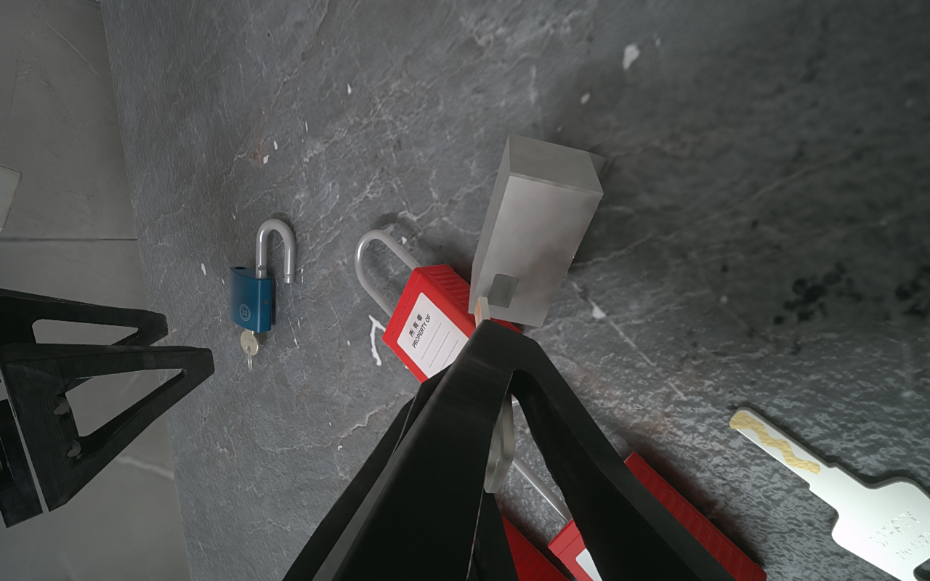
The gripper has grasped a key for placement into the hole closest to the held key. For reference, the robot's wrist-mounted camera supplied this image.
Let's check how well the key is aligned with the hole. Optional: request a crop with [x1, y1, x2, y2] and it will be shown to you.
[390, 230, 530, 370]
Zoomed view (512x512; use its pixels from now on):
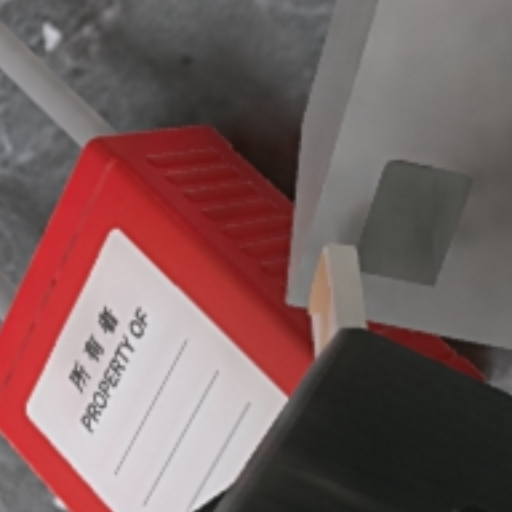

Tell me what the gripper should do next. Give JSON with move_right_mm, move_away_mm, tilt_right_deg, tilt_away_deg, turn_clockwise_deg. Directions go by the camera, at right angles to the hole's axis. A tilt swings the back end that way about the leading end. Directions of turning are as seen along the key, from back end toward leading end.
{"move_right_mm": 6.2, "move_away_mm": -2.3, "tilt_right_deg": -6, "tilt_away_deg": 1, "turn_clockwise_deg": 1}
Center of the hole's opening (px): (411,224)
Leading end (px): (331,266)
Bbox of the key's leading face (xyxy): [307, 231, 355, 300]
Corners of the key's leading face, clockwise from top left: (325,231), (355,234), (336,300), (307,297)
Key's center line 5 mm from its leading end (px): (335,309)
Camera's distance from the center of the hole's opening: 12.6 cm
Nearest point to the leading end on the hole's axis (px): (411,247)
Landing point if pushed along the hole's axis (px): (332,243)
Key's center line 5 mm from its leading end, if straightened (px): (328,310)
